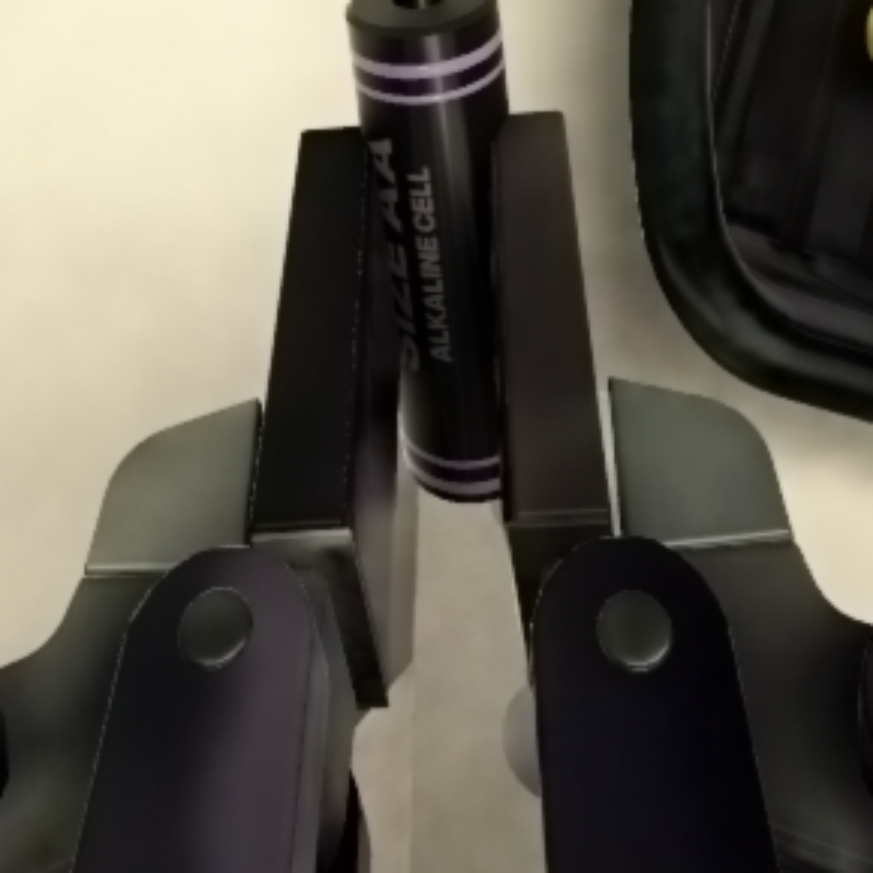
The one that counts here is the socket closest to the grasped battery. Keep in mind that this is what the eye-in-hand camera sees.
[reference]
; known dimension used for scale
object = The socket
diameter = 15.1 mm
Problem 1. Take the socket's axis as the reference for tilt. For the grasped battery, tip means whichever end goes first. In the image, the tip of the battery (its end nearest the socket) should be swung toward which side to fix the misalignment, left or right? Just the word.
left

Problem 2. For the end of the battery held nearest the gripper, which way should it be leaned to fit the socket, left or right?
right

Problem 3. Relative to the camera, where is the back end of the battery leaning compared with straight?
Toward the camera

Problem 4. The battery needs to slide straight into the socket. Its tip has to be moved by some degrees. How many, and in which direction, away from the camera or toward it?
4.6 degrees, toward the camera.

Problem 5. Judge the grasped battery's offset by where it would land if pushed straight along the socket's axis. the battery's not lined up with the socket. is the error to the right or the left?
to the left

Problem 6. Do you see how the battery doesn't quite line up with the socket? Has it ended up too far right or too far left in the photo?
It's ended up too far left.

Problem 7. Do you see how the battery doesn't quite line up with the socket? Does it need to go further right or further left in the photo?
It needs to go further right.
